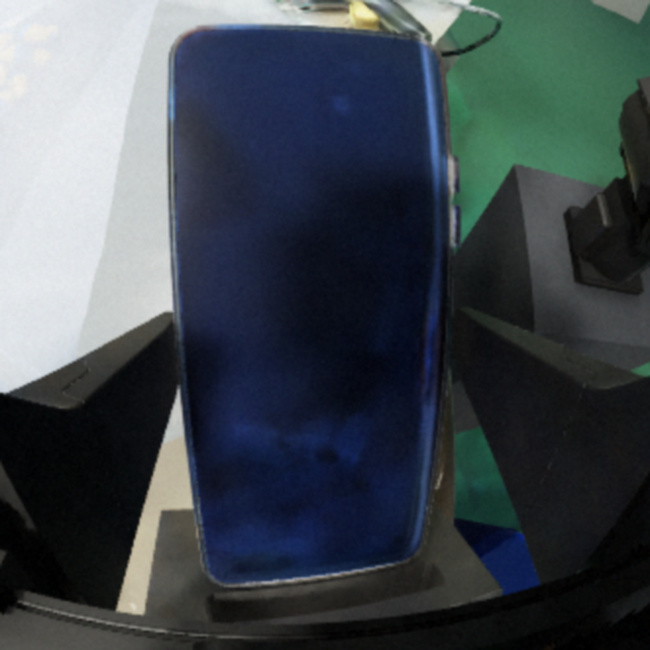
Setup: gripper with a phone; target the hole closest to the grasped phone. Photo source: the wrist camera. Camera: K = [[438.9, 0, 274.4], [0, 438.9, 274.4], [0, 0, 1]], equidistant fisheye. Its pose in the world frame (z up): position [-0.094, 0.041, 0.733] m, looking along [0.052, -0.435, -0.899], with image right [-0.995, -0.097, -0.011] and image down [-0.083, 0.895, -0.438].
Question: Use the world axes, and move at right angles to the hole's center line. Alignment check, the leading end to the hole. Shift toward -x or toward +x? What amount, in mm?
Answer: -x, 3 mm
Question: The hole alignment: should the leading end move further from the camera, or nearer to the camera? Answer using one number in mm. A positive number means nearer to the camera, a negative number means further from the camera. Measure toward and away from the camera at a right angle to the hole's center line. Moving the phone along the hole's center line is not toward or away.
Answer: 10
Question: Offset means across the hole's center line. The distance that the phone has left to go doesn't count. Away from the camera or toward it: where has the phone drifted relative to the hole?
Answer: Away from it
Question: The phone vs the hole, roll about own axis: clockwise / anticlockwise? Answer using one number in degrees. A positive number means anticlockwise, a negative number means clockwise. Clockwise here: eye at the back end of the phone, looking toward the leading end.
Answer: -0.7
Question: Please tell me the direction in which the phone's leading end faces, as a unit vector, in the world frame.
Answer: [-0.10, 0.83, -0.54]
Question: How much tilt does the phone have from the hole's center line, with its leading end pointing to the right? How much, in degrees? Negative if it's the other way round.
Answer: -0.6
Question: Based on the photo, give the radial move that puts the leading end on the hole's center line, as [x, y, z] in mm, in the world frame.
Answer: [-3.4, 5.0, 8.3]
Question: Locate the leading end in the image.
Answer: (316, 573)
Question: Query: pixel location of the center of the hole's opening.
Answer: (328, 596)
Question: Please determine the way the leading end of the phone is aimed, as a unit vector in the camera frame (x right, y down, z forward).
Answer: [0.03, 0.99, 0.12]
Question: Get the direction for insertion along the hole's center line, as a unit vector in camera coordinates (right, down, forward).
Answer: [0.04, 0.99, 0.12]
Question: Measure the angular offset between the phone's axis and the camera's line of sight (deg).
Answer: 44.2°
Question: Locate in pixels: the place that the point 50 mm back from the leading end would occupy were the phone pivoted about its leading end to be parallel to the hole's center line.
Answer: (317, 444)
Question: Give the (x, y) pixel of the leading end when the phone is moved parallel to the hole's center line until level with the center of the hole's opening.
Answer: (316, 575)
